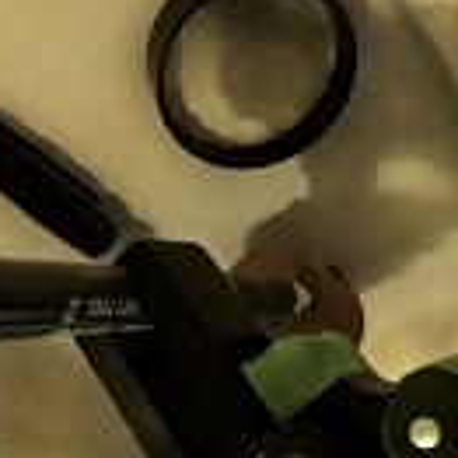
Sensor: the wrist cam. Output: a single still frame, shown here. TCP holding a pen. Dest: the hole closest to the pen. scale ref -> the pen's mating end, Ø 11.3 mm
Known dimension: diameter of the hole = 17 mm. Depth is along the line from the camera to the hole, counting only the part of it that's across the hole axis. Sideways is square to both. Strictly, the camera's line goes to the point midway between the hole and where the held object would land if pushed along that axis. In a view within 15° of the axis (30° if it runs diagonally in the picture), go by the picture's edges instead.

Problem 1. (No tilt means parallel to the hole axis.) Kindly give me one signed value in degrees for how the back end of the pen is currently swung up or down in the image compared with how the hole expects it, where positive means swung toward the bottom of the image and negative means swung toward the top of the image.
+11°
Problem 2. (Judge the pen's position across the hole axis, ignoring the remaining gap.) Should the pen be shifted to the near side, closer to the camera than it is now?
No
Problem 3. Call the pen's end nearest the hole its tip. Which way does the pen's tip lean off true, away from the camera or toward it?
Away
